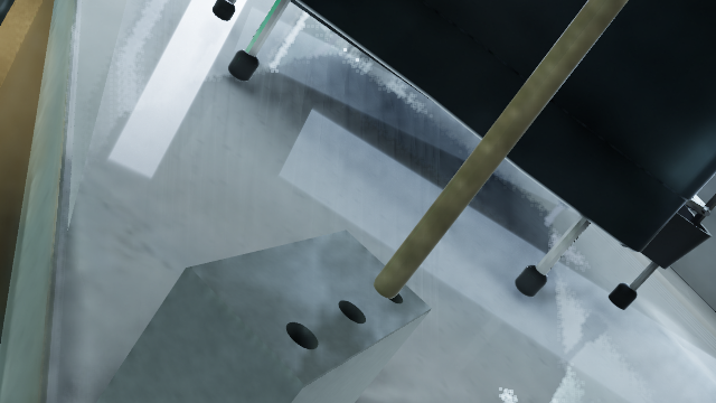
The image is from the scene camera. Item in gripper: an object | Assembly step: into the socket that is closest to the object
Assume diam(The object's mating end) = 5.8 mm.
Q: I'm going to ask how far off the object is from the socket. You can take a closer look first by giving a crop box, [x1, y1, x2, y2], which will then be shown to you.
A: [310, 210, 460, 360]
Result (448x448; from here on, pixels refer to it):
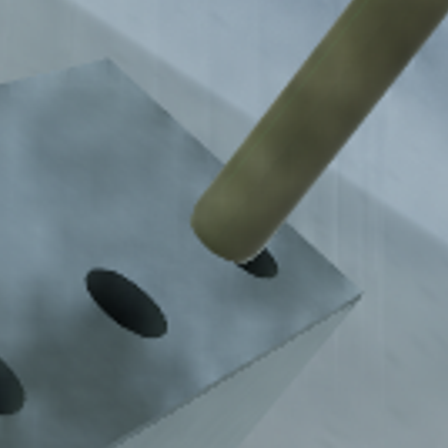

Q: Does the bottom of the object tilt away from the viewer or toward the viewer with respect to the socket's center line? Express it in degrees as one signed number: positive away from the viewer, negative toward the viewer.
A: 0

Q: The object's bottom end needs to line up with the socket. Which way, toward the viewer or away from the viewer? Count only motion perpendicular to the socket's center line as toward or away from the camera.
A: Toward

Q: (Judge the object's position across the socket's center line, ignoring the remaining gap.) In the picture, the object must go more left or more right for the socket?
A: More left

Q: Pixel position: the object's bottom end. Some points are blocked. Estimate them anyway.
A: (215, 243)

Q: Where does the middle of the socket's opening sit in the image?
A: (126, 303)

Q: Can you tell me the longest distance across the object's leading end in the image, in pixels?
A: 80

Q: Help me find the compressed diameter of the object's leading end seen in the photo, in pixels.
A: 31

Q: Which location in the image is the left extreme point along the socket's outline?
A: (87, 271)

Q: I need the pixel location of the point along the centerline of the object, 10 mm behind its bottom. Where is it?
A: (297, 139)

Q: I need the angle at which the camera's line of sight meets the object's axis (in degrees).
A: 67

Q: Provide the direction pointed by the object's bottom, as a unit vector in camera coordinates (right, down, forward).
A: [-0.56, 0.77, 0.31]

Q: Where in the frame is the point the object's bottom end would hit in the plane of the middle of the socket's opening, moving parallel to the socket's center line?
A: (169, 302)

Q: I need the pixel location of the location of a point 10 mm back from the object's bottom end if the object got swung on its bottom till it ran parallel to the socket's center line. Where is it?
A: (297, 139)
